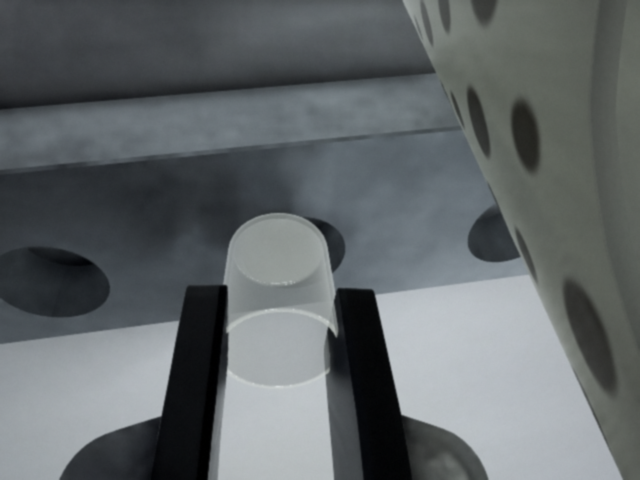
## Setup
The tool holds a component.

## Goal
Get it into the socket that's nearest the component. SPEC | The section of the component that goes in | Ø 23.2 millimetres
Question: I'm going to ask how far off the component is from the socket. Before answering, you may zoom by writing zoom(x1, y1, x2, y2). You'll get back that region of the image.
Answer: zoom(160, 150, 420, 410)
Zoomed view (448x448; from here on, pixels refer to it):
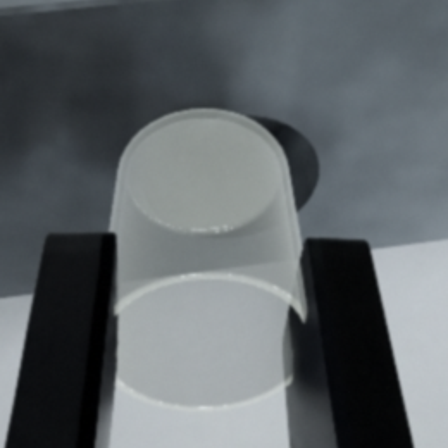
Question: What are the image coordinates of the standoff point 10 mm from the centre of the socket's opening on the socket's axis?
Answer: (241, 236)
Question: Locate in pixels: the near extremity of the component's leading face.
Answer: (193, 105)
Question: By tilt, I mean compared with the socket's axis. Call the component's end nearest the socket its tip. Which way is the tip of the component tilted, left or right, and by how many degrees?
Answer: Right, 3.9 degrees
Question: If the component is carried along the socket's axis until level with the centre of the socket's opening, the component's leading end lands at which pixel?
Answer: (202, 163)
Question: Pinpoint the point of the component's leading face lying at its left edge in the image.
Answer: (119, 182)
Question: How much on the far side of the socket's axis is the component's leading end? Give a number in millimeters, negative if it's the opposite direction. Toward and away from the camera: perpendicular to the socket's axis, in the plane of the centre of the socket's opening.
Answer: -4
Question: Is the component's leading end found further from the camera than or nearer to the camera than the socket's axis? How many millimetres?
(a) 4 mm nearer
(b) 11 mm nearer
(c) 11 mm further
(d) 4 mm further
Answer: a
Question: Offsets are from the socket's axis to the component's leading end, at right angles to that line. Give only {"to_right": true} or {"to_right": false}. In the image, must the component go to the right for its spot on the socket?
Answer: {"to_right": true}
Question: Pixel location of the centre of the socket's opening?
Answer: (232, 181)
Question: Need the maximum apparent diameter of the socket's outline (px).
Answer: 177 px
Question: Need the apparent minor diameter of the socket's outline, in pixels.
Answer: 121 px
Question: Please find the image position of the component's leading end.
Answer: (204, 173)
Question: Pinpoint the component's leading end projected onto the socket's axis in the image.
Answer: (234, 191)
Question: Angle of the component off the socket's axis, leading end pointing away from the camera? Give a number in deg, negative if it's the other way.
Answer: 5.7
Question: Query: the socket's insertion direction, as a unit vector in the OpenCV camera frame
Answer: [-0.15, -0.69, 0.70]
